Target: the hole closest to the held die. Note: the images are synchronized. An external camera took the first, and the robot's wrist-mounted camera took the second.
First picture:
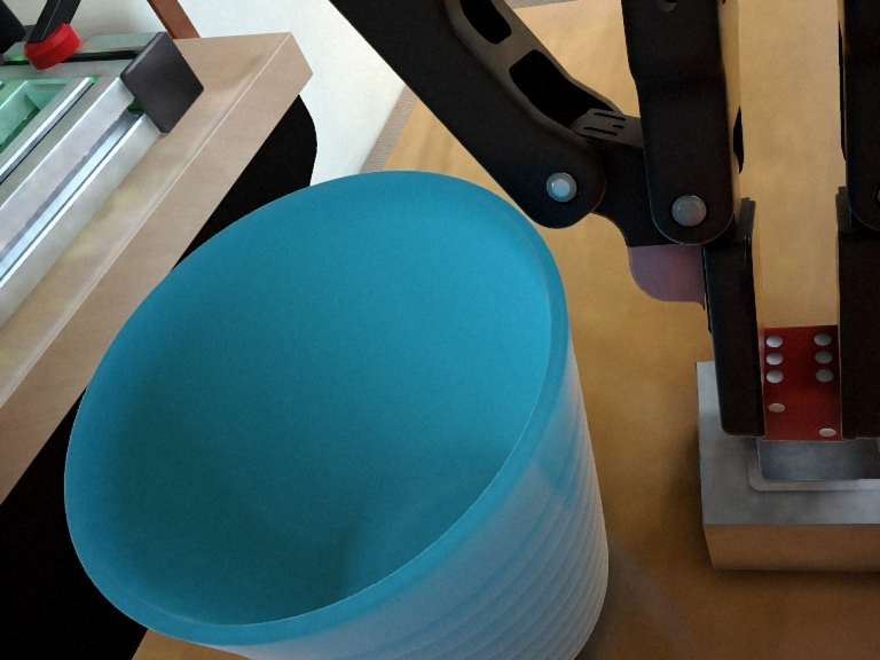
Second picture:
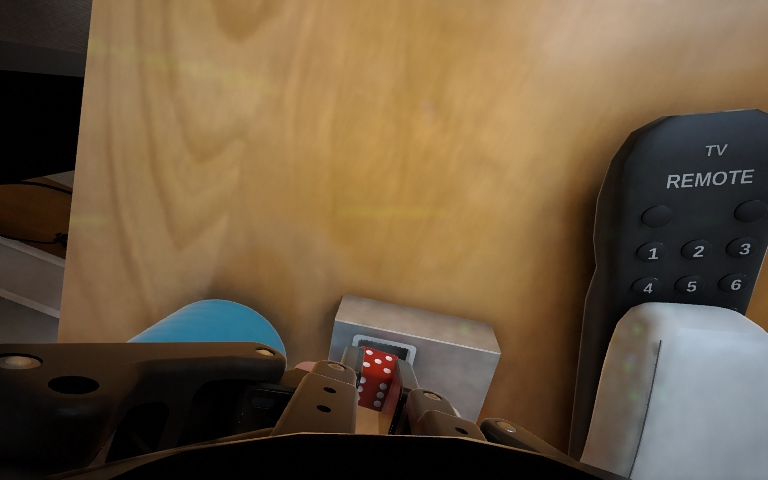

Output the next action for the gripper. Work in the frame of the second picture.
Tilt the held die's tail end 3 deg away from the camera, pivoting on its leading end. Turn it 5 deg counterclockwise, as seen from its tail end. Move the held die 2 mm away from the camera. Then guide it straight in.
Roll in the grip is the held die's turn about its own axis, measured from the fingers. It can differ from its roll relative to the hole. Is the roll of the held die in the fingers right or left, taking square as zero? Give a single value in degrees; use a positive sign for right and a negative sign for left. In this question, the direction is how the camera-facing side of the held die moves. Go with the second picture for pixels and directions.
-1
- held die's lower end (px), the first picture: [803, 408]
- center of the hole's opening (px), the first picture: [816, 427]
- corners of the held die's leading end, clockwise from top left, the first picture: [758, 375], [847, 374], [852, 444], [758, 443]
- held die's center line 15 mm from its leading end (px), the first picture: [798, 359]
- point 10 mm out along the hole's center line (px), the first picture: [817, 399]
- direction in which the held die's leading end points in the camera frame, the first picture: [0.36, 0.63, 0.69]
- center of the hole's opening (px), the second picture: [379, 365]
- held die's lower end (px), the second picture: [374, 366]
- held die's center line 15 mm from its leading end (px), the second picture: [370, 391]
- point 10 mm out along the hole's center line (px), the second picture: [377, 383]
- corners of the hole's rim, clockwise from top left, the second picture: [358, 338], [411, 349], [400, 392], [349, 381]
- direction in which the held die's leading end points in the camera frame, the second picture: [0.09, -0.27, 0.96]
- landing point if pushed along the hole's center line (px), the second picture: [375, 360]
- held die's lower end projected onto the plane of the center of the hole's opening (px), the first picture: [803, 417]
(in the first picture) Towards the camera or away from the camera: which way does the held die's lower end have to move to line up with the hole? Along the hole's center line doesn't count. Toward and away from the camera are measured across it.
towards
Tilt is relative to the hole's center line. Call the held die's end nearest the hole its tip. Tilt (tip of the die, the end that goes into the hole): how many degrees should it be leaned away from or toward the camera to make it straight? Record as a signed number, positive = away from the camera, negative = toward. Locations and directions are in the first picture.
3°
